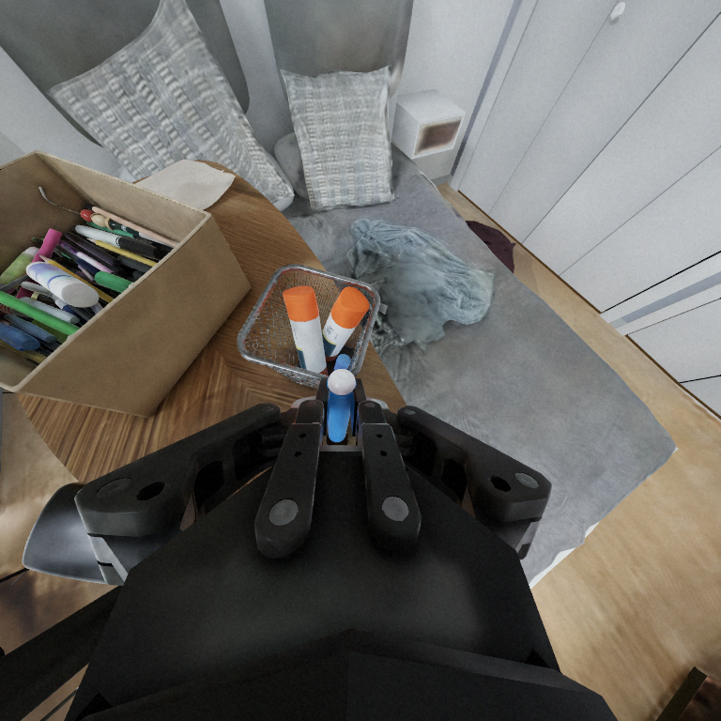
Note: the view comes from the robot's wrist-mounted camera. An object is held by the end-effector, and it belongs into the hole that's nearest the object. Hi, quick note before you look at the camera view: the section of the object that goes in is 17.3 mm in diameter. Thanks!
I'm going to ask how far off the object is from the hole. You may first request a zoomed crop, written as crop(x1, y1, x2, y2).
crop(300, 380, 400, 480)
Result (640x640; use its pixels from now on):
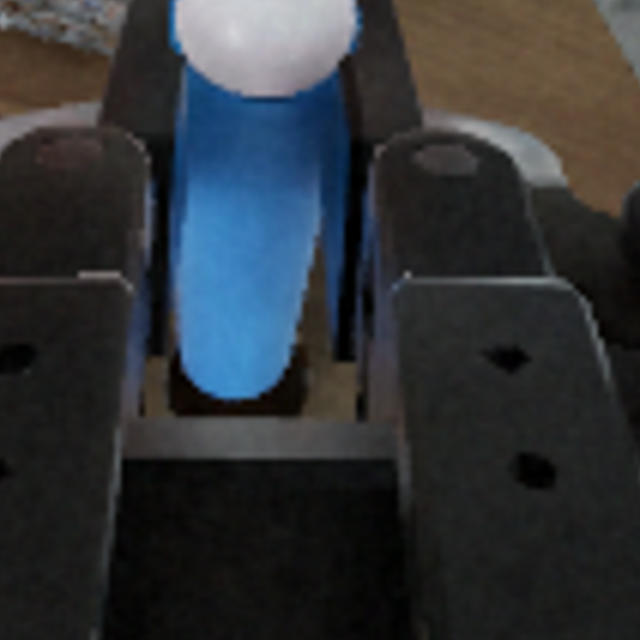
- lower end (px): (236, 342)
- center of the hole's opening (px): (235, 375)
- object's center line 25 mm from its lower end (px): (241, 284)
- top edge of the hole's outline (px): (238, 297)
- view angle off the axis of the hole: 3°
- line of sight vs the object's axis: 18°
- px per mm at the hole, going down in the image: 6.9
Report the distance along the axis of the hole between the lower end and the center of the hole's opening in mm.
Unclear when looking along the axis: roughly 0 to 9 mm. A look from the side would help.
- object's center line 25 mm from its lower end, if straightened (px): (232, 328)
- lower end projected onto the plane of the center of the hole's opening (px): (236, 343)
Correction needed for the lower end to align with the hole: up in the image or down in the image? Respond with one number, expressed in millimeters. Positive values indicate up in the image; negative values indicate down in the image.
-4.7
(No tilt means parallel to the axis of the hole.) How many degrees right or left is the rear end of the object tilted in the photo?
2° right.
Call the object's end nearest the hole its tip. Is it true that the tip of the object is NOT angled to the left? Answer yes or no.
no
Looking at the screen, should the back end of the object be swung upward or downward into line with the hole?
downward
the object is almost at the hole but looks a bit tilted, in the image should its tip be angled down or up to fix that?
its tip should be angled up.
